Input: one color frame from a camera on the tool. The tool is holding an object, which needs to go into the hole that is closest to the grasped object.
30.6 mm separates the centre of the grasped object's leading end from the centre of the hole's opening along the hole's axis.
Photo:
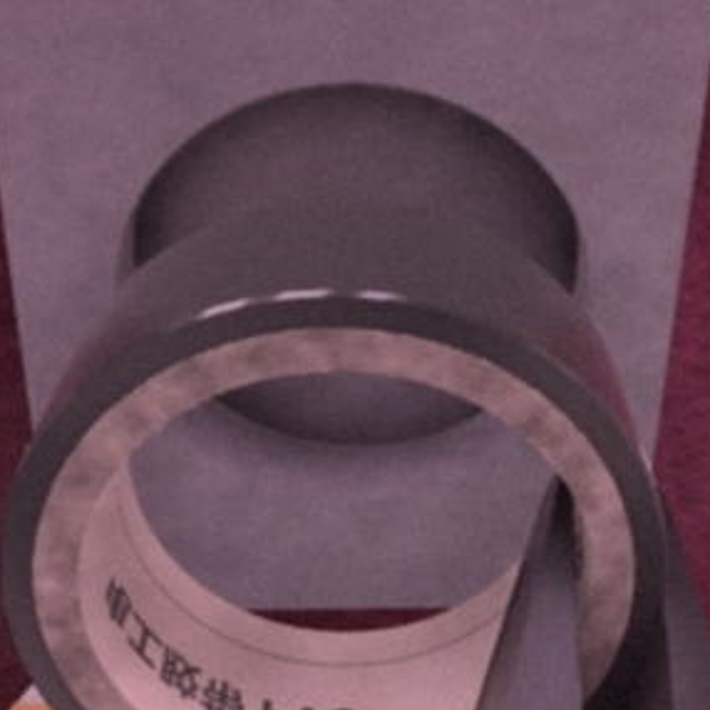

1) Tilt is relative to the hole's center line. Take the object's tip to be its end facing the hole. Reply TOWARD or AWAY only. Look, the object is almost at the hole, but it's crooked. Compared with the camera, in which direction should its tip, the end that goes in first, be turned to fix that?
TOWARD
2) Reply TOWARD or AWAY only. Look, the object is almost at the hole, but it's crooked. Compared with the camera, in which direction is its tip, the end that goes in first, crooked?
AWAY
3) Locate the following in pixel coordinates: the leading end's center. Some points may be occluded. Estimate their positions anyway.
(348, 461)
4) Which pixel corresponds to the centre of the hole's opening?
(357, 310)
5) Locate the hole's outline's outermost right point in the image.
(590, 320)
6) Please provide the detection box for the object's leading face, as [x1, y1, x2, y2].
[57, 195, 626, 680]
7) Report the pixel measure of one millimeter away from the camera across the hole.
7.2
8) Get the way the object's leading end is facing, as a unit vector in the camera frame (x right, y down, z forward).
[-0.08, -0.43, 0.90]
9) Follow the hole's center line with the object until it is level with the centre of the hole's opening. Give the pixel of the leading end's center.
(355, 315)
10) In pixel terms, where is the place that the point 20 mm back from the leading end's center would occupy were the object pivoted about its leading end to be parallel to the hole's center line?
(343, 594)
